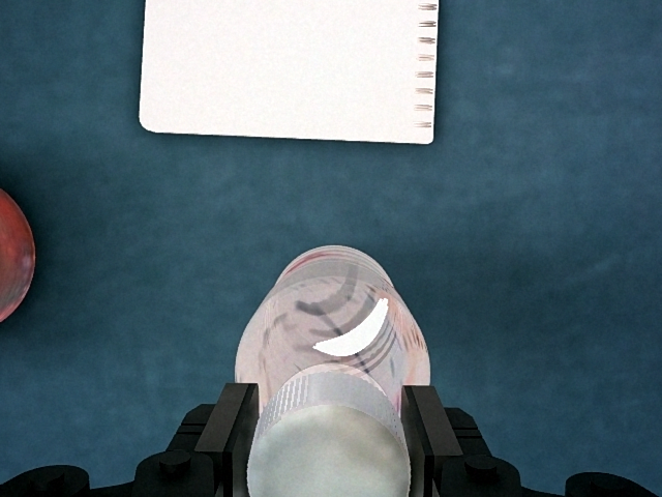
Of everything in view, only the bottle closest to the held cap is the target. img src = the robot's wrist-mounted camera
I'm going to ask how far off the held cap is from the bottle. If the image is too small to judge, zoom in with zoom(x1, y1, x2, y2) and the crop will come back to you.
zoom(180, 237, 440, 497)
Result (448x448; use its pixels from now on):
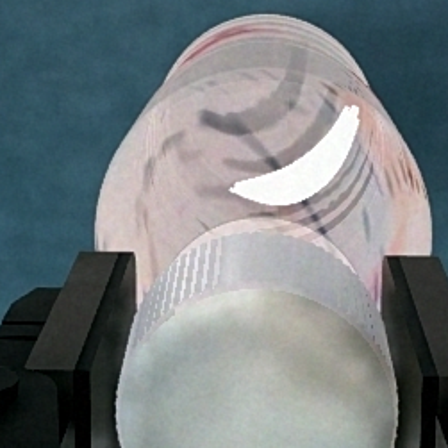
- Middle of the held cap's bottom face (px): (258, 354)
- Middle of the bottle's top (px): (260, 325)
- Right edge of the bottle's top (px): (370, 328)
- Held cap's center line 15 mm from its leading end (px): (257, 409)
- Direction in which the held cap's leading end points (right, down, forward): [0.01, -0.15, 0.99]
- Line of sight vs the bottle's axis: 19°
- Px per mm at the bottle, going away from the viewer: 6.6
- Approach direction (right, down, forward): [0.01, -0.08, 1.00]
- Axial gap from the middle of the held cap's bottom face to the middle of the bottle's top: 24.0 mm
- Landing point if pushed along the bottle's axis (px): (259, 295)
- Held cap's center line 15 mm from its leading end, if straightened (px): (257, 400)
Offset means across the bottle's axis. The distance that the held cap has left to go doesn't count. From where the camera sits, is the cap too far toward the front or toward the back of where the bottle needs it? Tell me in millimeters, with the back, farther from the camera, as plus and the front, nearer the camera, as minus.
-4.5 mm
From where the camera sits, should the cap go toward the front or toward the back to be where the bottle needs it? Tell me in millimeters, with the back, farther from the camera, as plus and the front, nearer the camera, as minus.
+4.5 mm
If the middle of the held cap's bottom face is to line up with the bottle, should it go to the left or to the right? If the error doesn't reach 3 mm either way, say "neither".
neither
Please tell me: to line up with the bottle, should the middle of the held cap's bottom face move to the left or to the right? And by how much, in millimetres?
Right, 0.3 mm
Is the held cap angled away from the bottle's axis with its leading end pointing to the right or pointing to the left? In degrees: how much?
0°
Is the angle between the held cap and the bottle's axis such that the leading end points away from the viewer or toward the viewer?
Toward
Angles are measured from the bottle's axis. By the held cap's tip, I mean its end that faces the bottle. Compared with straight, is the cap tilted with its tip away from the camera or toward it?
It's tilted with its tip toward the camera.
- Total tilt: 4°
